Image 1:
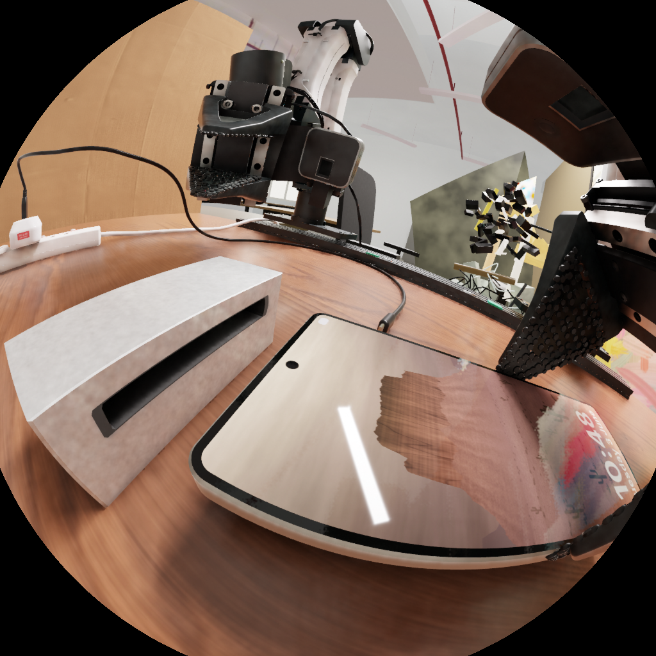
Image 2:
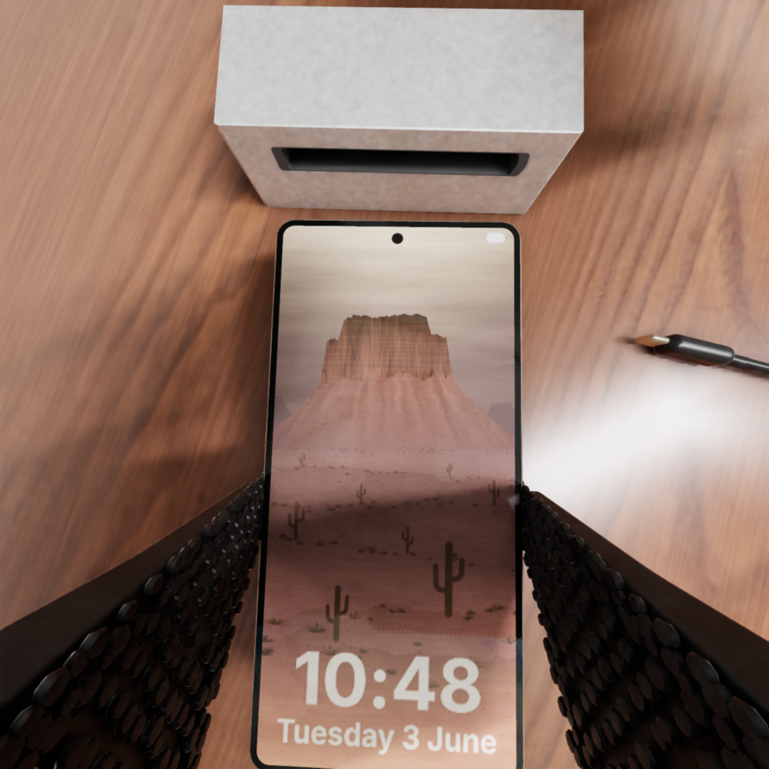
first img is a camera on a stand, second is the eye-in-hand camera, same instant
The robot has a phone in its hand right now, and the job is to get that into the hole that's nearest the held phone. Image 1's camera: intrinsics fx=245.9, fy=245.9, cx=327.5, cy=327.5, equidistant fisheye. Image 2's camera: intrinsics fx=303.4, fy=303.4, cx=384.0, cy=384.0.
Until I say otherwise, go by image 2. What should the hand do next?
Move the phone 2.3 mm further from the camera. Then push it straight in.
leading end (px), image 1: (269, 368)
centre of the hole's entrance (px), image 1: (205, 345)
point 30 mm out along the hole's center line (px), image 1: (286, 382)
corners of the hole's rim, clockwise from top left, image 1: (100, 405), (265, 297), (263, 315), (113, 431)
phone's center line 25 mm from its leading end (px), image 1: (354, 399)
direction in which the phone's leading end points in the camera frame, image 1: [-0.94, -0.31, 0.16]
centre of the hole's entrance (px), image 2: (399, 162)
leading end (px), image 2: (398, 226)
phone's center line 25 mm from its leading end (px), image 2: (396, 300)
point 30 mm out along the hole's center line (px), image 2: (396, 247)
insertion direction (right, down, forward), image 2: [0.04, -1.00, 0.07]
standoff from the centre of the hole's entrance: 24.2 mm
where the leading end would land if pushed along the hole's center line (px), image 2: (400, 156)
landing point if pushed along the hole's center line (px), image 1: (205, 339)

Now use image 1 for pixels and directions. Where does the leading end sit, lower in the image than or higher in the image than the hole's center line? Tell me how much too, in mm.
1.9 mm higher
